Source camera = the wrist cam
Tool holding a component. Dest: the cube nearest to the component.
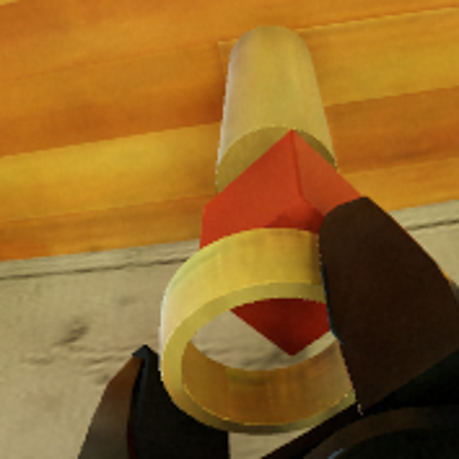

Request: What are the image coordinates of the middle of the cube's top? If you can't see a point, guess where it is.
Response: (296, 285)

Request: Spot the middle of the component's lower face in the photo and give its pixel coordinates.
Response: (267, 312)

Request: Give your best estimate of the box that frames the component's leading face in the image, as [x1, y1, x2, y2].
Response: [162, 227, 370, 381]

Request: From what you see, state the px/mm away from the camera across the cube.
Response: 3.9

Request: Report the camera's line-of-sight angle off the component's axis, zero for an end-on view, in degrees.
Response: 43

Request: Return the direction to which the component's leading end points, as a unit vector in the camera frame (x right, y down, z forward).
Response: [-0.05, -0.47, 0.88]

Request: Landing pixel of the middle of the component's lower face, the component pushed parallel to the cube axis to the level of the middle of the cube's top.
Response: (267, 293)

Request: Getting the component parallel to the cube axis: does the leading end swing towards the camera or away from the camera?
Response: Away

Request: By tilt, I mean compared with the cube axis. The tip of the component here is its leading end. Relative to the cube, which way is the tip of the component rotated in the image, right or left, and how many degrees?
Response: Left, 5 degrees

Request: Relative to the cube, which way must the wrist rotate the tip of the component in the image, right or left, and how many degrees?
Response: Right, 5 degrees

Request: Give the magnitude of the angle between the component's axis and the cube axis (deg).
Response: 6
